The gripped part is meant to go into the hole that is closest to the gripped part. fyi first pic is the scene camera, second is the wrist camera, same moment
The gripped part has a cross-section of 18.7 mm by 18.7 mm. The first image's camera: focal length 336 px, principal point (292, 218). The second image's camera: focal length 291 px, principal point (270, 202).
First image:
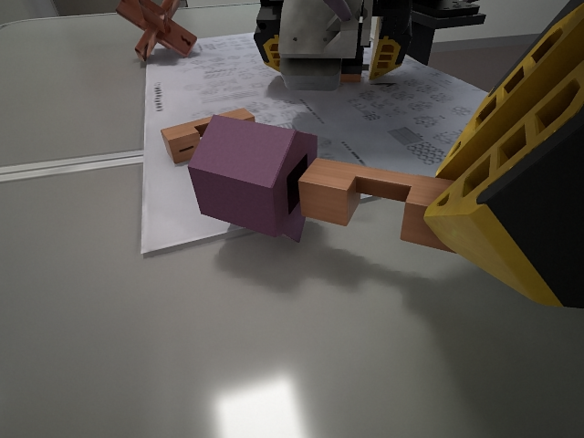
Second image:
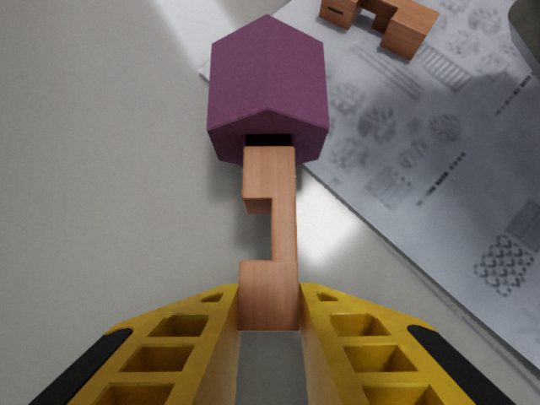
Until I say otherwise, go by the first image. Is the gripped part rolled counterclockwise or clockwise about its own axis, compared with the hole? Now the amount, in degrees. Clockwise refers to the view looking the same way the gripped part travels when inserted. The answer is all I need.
counterclockwise, 1 degree

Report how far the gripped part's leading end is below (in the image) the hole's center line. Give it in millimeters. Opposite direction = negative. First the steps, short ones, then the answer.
Leading end at (308, 186), hole at (297, 184)
Gap along the axis ≈ 4.7 mm
Pushed straight in, it lands at (298, 184)
Its miss has a component of 0.2 px up in the image
Scale that way ≈ 2.33 px/mm
Offset = 0.2 / 2.33 = 0.1 mm
Answer: -0.1

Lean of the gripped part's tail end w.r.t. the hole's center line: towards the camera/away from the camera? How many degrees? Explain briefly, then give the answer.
If it were straight, the gripped part would be seen about 71° from end-on
It's seen about 68° from end-on
Its tail end leans 71 - 68 = 3° towards the camera, so its leading end points away from the camera
Answer: towards, 3 degrees

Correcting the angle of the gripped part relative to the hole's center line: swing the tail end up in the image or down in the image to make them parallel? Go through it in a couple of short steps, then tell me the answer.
Leading end at (308, 186)
30 mm back along its center line: (377, 200)
If it were straight, that would be at (377, 203)
The difference has a component of 3.0 px up in the image
At about 2.55 px/mm, that's 3.0 / 2.55 = 1.2 mm
Its tail end leans asin(1.2 / 30) = 2° that way, so its leading end points down in the image
Answer: down

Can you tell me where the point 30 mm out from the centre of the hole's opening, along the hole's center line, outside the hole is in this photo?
(365, 201)

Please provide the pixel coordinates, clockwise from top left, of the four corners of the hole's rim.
(307, 152), (307, 190), (288, 215), (286, 177)

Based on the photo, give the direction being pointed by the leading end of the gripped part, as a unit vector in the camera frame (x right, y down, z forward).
[-0.89, -0.22, 0.39]

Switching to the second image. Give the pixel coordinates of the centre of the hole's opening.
(268, 146)

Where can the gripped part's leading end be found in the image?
(269, 157)

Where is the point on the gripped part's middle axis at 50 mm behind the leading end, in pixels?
(268, 290)

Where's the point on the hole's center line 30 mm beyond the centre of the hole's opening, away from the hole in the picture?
(268, 220)

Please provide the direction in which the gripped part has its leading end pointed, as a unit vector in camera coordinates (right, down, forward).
[0.00, -0.94, 0.35]

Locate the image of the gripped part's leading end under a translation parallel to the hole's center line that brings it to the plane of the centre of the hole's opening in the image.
(269, 147)
